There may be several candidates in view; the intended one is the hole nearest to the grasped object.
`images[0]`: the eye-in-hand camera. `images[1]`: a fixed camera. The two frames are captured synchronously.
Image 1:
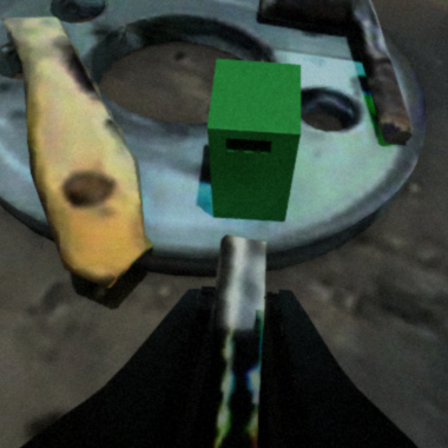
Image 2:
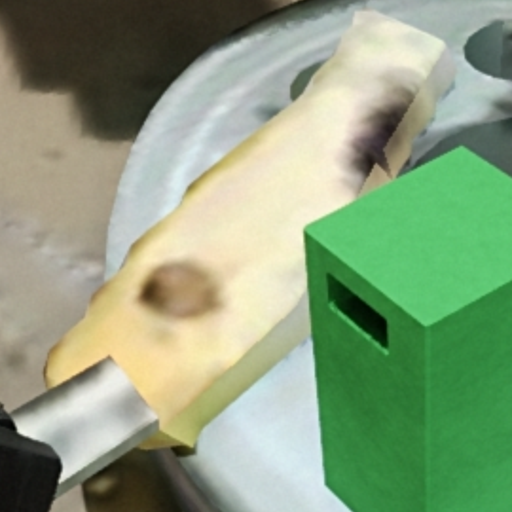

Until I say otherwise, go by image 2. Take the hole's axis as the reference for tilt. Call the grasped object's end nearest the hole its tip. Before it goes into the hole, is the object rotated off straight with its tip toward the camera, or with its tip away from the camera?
It's rotated with its tip toward the camera.
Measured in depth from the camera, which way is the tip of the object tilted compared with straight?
Toward the camera
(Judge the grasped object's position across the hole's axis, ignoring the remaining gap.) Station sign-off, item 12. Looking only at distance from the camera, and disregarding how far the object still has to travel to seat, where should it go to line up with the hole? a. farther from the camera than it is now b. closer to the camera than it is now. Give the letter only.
a
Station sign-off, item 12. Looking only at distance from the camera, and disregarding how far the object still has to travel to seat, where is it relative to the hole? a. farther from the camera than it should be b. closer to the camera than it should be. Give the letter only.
b
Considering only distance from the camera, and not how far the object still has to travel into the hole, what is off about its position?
It is too close to the camera
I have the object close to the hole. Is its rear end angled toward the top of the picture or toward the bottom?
Bottom
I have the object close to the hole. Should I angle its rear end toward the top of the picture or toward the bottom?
Top
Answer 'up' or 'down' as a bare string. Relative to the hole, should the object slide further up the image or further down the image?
down
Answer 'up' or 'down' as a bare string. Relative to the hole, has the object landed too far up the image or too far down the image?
up
